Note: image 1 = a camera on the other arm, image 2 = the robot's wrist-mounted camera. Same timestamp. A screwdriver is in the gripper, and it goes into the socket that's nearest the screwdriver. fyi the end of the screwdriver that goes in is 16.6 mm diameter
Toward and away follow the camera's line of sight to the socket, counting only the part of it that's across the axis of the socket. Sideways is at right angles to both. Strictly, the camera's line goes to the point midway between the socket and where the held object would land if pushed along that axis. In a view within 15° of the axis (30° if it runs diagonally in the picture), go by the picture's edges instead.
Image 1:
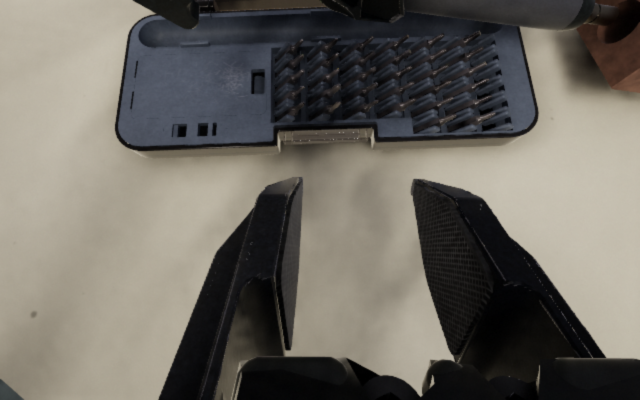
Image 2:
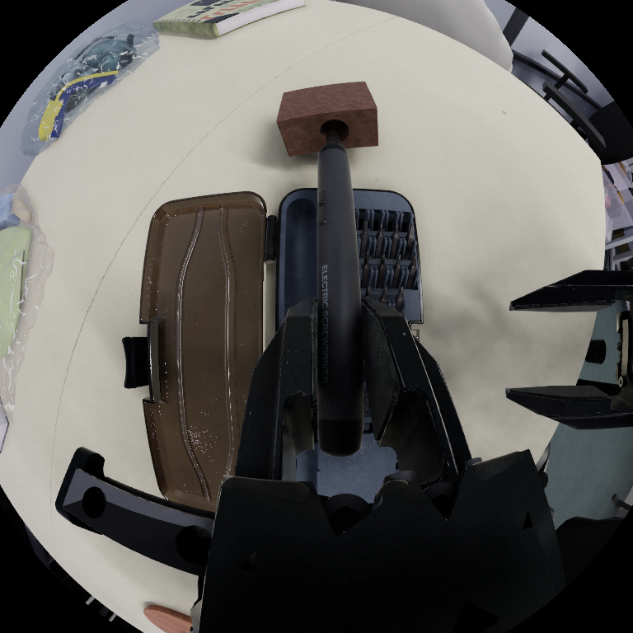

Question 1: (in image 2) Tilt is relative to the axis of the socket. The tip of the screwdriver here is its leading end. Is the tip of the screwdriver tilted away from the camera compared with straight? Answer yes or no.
no

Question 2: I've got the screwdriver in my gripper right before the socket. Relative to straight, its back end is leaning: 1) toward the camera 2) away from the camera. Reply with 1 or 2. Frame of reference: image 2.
2

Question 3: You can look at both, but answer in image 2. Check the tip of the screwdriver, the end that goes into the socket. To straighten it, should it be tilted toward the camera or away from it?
Away from it

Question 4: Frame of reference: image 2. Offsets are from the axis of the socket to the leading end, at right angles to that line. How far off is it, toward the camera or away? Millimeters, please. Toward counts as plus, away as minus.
+1 mm

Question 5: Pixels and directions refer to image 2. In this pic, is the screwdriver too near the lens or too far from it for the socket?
Too near

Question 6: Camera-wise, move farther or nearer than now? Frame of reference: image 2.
Farther

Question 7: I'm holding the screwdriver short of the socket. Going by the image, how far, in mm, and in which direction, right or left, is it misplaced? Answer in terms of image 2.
2 mm, left
